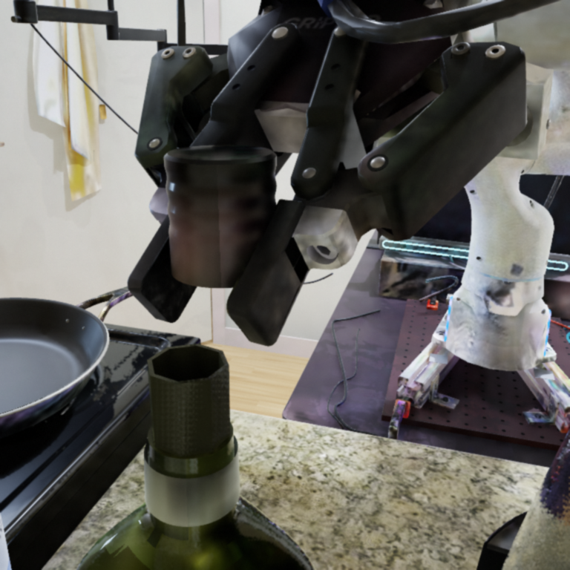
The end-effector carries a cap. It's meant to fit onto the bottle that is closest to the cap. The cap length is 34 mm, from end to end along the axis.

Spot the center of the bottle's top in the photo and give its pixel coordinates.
[187, 362]
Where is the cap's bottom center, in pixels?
[224, 269]
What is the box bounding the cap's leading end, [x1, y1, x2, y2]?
[171, 253, 276, 288]
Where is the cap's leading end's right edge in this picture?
[276, 267]
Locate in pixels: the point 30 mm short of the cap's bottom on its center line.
[220, 167]
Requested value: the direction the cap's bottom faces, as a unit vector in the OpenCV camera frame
[0.00, 0.94, 0.35]
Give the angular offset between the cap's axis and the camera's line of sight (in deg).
71 deg
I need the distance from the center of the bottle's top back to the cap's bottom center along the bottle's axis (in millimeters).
29.8 mm
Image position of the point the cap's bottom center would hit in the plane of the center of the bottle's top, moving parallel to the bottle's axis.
[226, 359]
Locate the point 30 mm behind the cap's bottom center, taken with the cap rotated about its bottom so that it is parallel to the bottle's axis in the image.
[222, 167]
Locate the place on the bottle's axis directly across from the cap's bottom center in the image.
[183, 272]
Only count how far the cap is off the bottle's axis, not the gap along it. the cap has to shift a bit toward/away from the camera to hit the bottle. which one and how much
toward, 1.1 mm
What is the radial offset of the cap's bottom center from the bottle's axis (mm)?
11.9 mm
